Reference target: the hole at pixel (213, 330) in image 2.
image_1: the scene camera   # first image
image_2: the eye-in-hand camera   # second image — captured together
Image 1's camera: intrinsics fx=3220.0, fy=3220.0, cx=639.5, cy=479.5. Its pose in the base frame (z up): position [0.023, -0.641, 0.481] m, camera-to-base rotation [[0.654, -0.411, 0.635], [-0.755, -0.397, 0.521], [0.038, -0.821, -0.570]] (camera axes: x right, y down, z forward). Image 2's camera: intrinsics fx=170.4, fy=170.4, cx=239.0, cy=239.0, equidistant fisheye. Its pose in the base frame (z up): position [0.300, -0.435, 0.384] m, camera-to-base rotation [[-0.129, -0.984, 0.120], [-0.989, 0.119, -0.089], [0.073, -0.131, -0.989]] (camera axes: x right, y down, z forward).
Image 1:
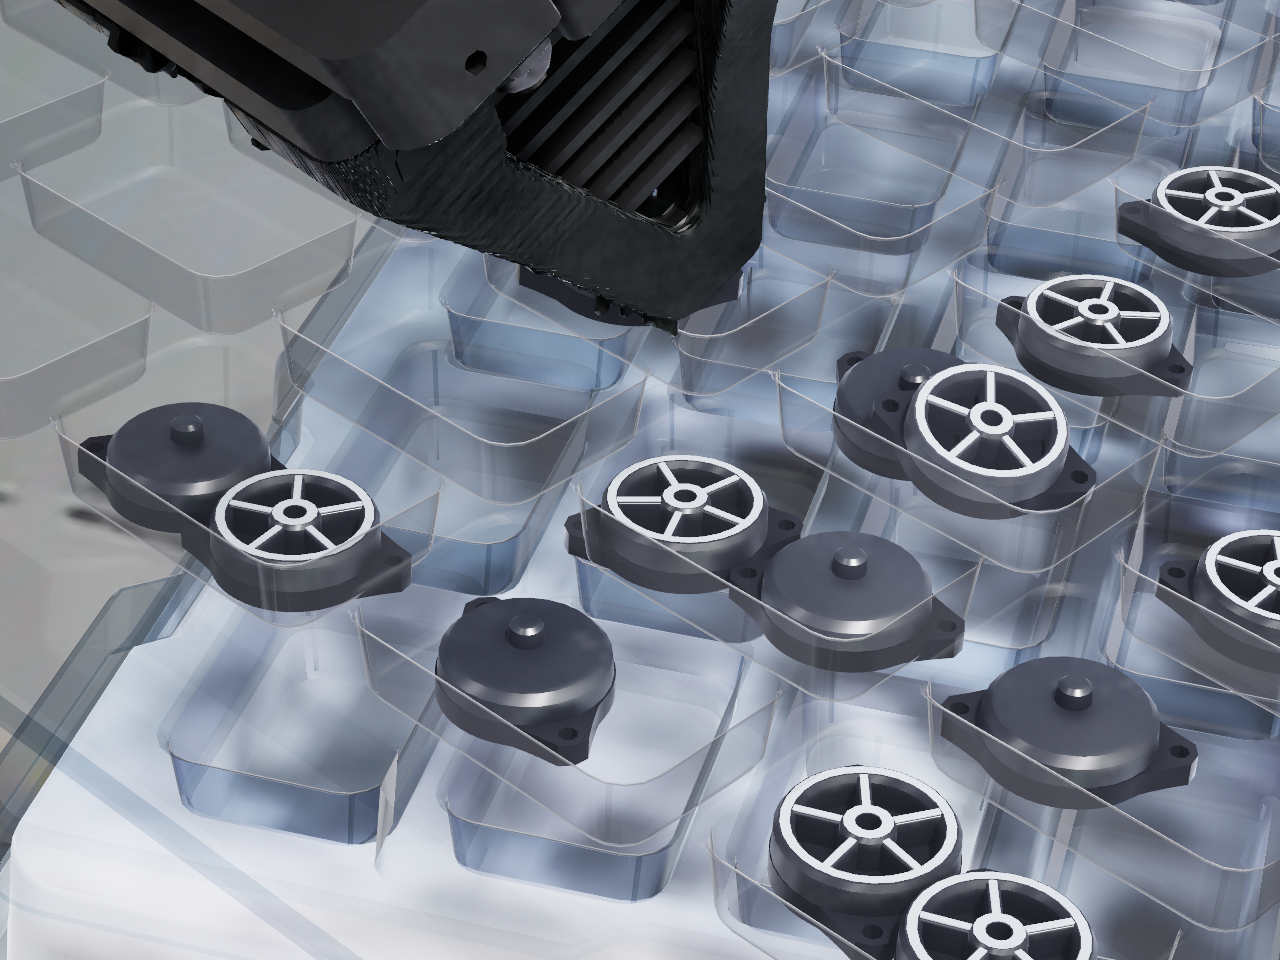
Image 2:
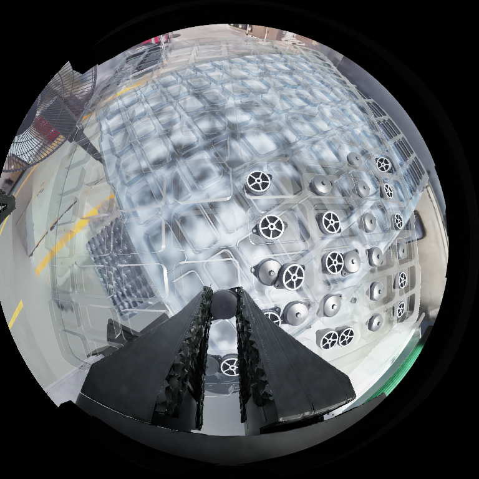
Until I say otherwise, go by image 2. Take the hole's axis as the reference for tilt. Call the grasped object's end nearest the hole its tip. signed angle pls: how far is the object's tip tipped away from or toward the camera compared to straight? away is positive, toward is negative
+2°
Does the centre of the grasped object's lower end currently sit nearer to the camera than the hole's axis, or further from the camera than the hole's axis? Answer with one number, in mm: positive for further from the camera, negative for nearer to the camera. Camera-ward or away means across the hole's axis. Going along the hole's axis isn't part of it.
-20.4
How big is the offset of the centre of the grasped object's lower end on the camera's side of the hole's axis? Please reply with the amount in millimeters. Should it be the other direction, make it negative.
20.4
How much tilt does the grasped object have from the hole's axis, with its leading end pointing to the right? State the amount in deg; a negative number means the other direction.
0
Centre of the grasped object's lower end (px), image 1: (628, 284)
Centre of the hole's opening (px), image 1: (461, 335)
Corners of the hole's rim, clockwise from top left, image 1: (257, 306), (420, 229), (668, 363), (506, 451)
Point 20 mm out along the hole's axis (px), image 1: (462, 186)
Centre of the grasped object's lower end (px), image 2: (224, 303)
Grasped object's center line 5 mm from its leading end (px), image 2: (224, 305)
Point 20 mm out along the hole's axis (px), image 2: (210, 343)
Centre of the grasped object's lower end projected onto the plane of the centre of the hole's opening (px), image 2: (224, 302)
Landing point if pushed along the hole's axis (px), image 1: (627, 307)
